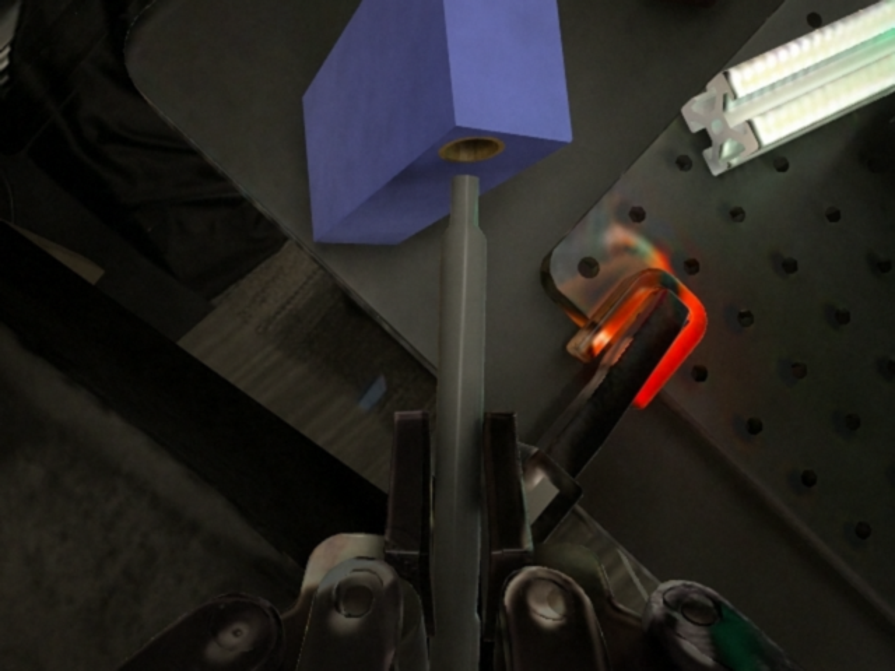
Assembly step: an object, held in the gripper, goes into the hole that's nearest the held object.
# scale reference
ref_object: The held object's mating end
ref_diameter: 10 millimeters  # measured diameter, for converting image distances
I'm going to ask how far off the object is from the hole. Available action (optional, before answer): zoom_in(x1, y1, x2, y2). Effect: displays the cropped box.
zoom_in(370, 100, 600, 330)
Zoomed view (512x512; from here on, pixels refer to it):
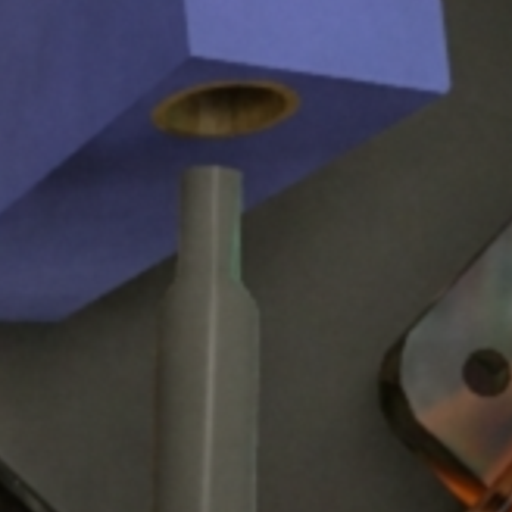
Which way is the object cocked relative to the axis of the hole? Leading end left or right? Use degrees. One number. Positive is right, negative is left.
7
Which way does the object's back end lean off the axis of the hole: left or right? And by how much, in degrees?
7 degrees left
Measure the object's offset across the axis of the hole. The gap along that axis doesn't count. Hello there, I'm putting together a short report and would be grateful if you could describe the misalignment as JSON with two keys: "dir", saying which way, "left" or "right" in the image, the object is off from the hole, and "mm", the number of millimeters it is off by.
{"dir": "left", "mm": 2.0}
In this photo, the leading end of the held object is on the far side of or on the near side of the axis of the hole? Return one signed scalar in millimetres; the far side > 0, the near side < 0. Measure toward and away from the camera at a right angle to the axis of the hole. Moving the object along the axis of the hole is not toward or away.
3.8
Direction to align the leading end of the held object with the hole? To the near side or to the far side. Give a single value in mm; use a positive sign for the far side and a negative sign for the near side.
-3.8
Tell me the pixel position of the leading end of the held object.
(210, 174)
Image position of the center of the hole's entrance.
(225, 110)
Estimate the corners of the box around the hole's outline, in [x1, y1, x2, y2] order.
[164, 85, 286, 133]
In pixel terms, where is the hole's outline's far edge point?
(227, 132)
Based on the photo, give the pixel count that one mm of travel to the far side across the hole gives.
4.0
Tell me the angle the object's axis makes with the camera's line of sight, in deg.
76
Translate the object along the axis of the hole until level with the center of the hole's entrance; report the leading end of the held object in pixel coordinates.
(205, 127)
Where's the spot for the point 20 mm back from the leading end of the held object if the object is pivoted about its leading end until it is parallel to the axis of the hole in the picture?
(230, 378)
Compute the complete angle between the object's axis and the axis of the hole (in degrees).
8
